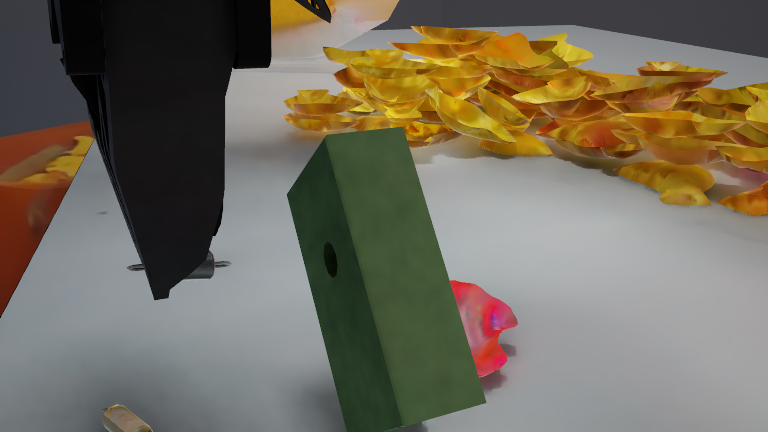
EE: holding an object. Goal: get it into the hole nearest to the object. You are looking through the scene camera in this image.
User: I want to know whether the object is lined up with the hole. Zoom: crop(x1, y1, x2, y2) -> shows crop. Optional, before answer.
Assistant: crop(110, 90, 430, 410)
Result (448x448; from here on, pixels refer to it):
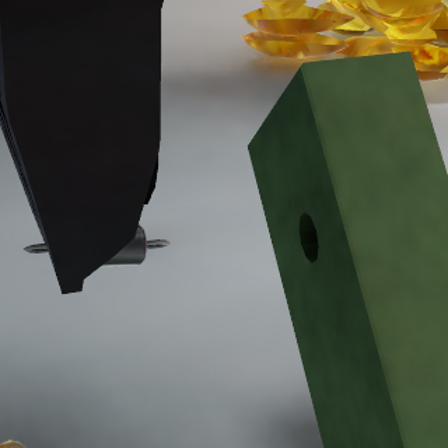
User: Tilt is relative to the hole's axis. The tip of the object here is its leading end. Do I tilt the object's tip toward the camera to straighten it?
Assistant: Yes.
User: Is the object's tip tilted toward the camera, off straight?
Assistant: No.
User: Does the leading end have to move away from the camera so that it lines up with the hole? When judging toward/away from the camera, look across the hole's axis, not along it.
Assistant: no
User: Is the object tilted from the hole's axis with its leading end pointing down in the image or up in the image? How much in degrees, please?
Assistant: down, 7 deg
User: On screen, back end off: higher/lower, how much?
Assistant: Higher, 7°
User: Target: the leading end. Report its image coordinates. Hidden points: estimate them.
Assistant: x=170, y=243
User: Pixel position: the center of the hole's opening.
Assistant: x=308, y=237
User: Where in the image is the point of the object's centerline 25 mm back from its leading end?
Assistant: x=30, y=248
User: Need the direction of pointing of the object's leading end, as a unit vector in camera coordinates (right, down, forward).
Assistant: [0.89, -0.01, 0.45]
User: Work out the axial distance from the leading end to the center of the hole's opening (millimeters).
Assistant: 24.6 mm
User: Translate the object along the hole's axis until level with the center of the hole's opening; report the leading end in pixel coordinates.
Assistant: x=294, y=222
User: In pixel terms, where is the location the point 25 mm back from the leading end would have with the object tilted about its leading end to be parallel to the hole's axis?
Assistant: x=31, y=267
